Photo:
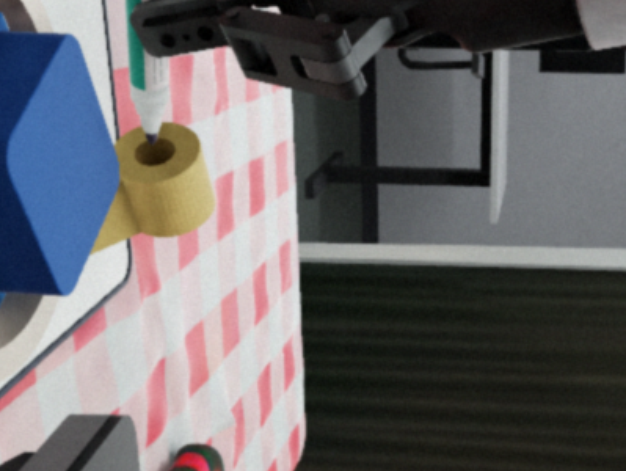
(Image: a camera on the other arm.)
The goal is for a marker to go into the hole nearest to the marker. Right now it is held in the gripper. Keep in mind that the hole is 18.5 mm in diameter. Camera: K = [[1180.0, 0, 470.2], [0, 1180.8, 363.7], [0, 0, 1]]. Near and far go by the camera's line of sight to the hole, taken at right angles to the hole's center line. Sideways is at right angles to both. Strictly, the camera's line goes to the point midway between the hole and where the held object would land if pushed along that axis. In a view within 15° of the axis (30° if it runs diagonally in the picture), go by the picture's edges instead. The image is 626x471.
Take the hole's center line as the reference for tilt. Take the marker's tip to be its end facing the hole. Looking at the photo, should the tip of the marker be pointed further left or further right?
It should be pointed further right.

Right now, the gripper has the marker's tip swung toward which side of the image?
Left

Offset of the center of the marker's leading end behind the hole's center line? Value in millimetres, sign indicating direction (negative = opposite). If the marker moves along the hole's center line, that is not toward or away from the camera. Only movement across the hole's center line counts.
-0.3
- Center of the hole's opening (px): (154, 151)
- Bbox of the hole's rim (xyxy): [134, 138, 175, 165]
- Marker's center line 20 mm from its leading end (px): (150, 108)
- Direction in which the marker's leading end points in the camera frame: [-0.18, 0.63, 0.76]
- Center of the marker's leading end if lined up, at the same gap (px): (152, 143)
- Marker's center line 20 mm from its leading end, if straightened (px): (140, 109)
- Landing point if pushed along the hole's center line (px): (154, 152)
